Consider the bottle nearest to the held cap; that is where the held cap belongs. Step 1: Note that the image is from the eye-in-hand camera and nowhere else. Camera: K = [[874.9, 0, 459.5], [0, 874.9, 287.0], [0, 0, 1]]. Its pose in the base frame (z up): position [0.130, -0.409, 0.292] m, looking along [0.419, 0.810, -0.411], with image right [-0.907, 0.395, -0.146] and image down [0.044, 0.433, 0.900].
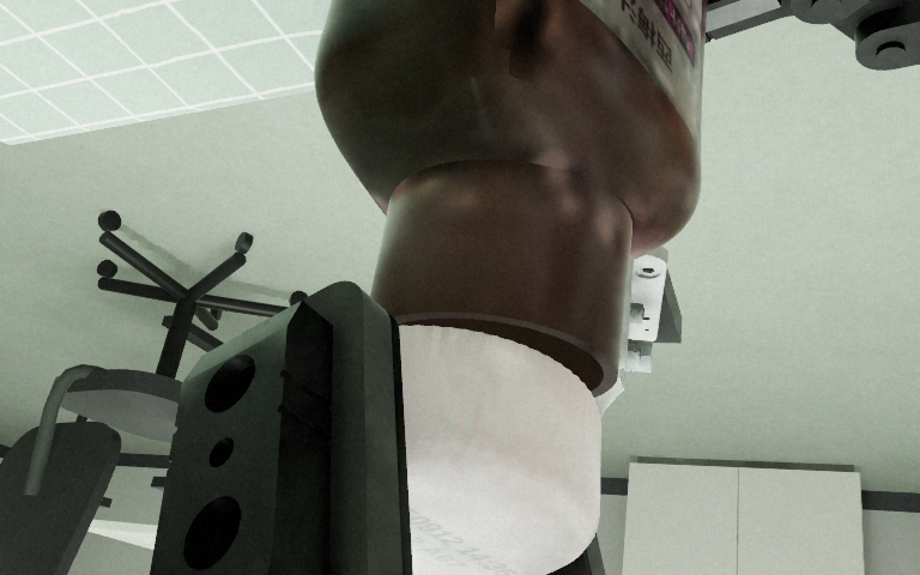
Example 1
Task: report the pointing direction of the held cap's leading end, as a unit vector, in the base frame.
[0.14, 0.18, -0.97]

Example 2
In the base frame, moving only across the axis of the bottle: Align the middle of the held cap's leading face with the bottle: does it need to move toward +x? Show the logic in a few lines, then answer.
Move to the right ≈ 5.1 mm, along [-0.90, 0.44, 0.00]
Move further from the camera ≈ -0.7 mm, along [0.44, 0.90, 0.00]
x: 5.1 × -0.9 + -0.7 × 0.44 = -4.9 mm
So: No

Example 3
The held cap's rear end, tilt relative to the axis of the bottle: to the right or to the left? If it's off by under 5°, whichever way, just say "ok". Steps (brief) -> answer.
Leading end at (440, 414)
10 mm back along its center line: (432, 485)
If it were straight, that would be at (428, 490)
The difference has a component of 3.6 px to the right
At about 7.97 px/mm, that's 3.6 / 7.97 = 0.5 mm
Its rear end leans asin(0.5 / 10) = 3° that way, so its leading end points to the left
So: ok

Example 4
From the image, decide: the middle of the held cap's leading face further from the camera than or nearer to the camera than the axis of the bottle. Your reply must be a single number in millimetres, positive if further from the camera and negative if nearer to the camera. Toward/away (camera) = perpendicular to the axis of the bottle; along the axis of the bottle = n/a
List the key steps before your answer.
Leading end at (440, 414), bottle at (487, 365)
Gap along the axis ≈ 7.5 mm
Pushed straight on, it lands at (449, 361)
Its miss has a component of 1.7 px further from the camera
Scale that way ≈ 2.49 px/mm
Offset = 1.7 / 2.49 = 0.7 mm
So: +0.7

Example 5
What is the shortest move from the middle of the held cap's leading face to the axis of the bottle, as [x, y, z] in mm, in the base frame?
[-4.9, 1.6, 0.0]

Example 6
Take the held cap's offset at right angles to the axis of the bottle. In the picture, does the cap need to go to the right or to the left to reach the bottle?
It needs to go to the right.

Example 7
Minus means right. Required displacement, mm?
-5.1 mm

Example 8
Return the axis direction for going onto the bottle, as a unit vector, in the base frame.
[0.00, 0.00, -1.00]

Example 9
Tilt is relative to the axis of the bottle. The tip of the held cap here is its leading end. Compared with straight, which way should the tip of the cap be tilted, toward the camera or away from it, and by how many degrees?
Toward the camera, 13°

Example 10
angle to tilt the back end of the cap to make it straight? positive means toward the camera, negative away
-13°

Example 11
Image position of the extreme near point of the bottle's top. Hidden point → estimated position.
(497, 316)

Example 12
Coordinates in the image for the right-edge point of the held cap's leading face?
(597, 432)

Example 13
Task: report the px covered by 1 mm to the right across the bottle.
7.5

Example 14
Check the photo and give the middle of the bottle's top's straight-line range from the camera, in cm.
11.8 cm

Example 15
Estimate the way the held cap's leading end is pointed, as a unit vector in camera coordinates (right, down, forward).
[0.09, -0.79, 0.60]

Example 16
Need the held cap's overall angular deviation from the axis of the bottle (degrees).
13°
